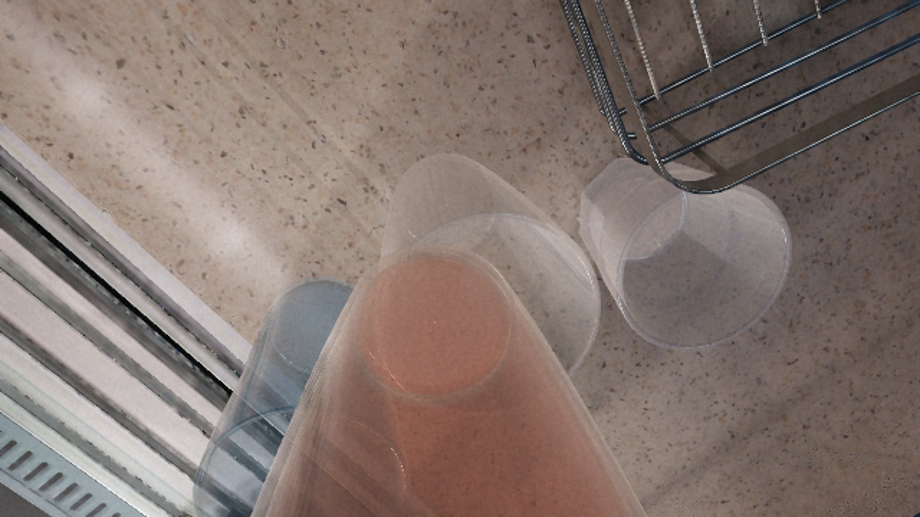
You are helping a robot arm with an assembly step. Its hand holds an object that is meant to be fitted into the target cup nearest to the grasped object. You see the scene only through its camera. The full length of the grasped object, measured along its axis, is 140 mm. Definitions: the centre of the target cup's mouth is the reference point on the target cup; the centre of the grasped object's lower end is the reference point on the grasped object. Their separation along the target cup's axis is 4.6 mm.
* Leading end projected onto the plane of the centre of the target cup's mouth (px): (430, 313)

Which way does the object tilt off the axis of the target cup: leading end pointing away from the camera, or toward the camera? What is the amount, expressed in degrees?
Away, 1°

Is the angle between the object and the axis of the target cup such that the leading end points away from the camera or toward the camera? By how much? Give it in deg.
Away, 1°

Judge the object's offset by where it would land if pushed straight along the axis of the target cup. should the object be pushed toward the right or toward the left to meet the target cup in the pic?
toward the right

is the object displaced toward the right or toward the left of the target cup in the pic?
toward the left

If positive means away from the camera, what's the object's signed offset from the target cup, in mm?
-10 mm

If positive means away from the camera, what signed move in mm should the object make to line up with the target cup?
+10 mm
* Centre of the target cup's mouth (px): (490, 321)

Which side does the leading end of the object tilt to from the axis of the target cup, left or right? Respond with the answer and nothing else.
Right

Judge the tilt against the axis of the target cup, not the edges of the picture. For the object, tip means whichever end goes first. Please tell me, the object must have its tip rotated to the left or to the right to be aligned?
To the left.
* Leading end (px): (432, 319)
